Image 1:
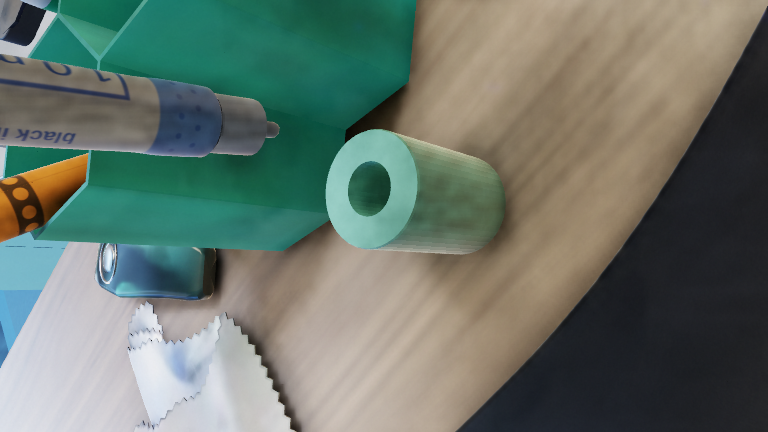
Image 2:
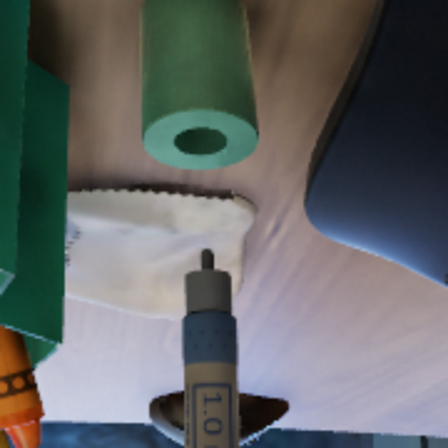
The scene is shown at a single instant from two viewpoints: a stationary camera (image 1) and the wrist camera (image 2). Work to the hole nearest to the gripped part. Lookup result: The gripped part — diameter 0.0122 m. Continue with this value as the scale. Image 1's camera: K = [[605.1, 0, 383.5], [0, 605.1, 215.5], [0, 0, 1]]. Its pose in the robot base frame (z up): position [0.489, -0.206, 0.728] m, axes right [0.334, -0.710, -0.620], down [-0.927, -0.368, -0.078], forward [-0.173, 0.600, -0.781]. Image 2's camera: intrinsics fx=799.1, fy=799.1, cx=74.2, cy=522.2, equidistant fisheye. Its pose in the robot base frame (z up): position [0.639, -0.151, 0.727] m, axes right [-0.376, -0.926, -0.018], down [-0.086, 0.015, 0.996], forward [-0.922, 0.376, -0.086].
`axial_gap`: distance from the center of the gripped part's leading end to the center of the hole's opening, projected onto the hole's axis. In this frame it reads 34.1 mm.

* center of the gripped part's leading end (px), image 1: [277, 130]
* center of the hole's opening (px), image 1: [368, 188]
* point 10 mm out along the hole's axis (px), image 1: [340, 183]
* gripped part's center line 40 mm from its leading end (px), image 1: [53, 105]
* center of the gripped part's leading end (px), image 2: [206, 248]
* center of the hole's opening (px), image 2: [200, 141]
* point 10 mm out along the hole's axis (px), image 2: [202, 175]
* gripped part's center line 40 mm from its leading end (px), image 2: [211, 425]
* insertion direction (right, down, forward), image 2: [0.02, -1.00, 0.09]
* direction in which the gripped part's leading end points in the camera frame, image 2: [0.00, -1.00, -0.02]
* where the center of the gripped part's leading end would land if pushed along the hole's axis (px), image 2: [201, 122]
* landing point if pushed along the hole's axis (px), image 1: [387, 157]

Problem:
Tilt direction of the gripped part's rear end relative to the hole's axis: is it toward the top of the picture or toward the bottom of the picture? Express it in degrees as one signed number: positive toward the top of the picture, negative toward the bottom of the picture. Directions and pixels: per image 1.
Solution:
-6.0

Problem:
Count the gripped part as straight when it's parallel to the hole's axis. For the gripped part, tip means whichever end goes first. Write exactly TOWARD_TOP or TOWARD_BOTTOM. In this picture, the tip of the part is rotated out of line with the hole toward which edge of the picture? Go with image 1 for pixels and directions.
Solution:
TOWARD_TOP

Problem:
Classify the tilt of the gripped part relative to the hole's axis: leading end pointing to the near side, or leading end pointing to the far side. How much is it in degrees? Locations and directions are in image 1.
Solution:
near side, 2.3°

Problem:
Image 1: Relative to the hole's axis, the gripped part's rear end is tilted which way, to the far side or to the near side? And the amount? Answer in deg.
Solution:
far side, 2.3°

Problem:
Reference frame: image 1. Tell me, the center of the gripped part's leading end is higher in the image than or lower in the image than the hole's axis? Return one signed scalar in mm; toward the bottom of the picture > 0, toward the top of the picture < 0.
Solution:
-8.1

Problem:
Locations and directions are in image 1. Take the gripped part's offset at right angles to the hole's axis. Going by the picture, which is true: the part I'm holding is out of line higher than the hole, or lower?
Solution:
higher

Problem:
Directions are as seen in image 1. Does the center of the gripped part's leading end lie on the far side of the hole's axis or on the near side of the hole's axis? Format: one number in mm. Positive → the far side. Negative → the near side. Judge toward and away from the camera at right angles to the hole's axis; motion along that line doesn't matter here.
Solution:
-3.7
